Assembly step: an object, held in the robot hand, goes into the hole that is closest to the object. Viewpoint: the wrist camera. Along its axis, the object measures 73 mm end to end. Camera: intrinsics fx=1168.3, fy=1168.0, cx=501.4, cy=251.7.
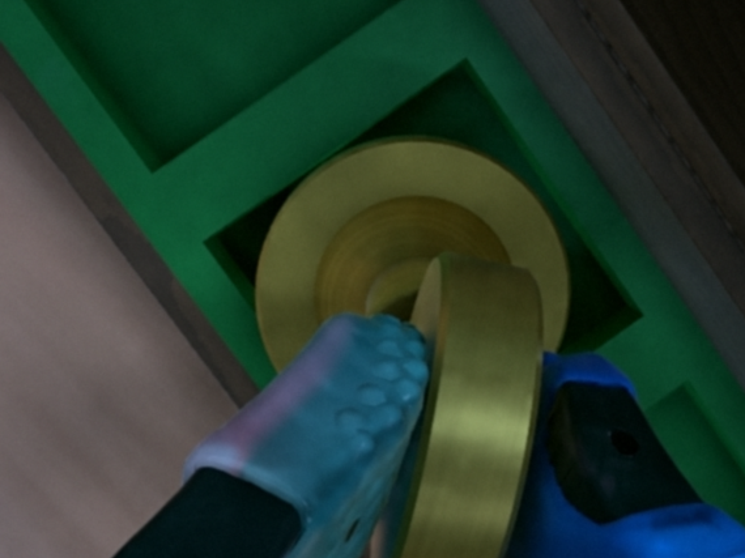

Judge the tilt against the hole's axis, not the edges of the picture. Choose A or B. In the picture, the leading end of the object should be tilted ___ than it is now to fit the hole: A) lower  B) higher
A
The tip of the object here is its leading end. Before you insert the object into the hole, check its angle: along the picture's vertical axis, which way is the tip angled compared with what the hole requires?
Up
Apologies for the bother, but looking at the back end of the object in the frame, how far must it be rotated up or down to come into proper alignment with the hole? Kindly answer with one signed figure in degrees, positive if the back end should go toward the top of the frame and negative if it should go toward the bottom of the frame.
+5°
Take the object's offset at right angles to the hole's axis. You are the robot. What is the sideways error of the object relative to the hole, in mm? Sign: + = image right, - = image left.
-2.0 mm
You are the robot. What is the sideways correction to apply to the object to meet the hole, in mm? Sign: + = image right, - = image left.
+2.0 mm
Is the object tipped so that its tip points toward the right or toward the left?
Its tip points toward the left.
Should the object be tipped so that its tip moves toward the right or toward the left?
Its tip should move toward the right.
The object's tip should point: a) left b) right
b
